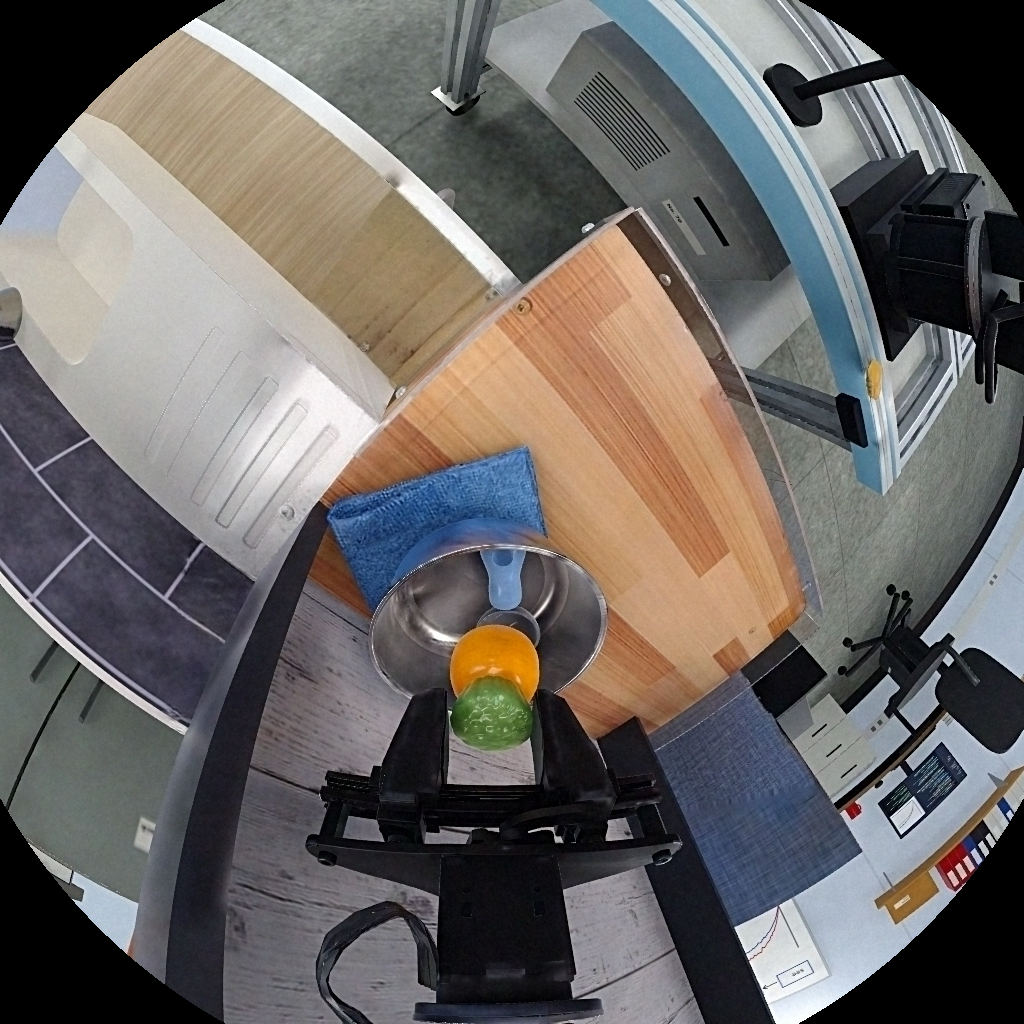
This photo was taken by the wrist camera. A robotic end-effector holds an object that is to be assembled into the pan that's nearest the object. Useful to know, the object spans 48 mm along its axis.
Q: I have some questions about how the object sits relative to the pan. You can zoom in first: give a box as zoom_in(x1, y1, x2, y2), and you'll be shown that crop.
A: zoom_in(310, 500, 700, 890)
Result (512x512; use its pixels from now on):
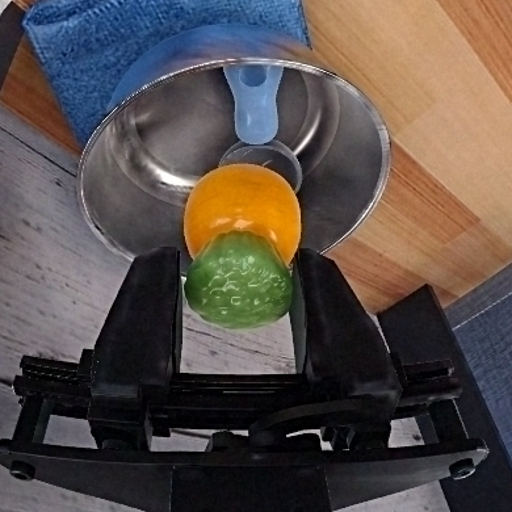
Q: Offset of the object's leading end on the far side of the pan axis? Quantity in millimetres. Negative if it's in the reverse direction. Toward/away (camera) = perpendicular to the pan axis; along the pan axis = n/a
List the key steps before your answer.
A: Leading end at [243, 203], pan at [240, 193]
Gap along the axis ≈ 5.9 mm
Pushed straight in, it lands at [240, 191]
Its miss has a component of 1.9 px closer to the camera
Scale that way ≈ 1.87 px/mm
Offset = 1.9 / 1.87 = 1.0 mm
Final answer: -1.0
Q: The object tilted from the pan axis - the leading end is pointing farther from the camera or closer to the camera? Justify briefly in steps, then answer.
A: Leading end at [243, 203]
30 mm back along its center line: [241, 261]
If it were straight, that would be at [257, 271]
The difference has a component of 10.5 px closer to the camera
At about 1.8 px/mm, that's 10.5 / 1.8 = 5.8 mm
Its rear end leans asin(5.8 / 30) = 11° that way, so its leading end points farther from the camera
Final answer: Farther
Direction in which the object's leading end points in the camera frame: [-0.02, -0.30, 0.95]
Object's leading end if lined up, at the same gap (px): [243, 204]
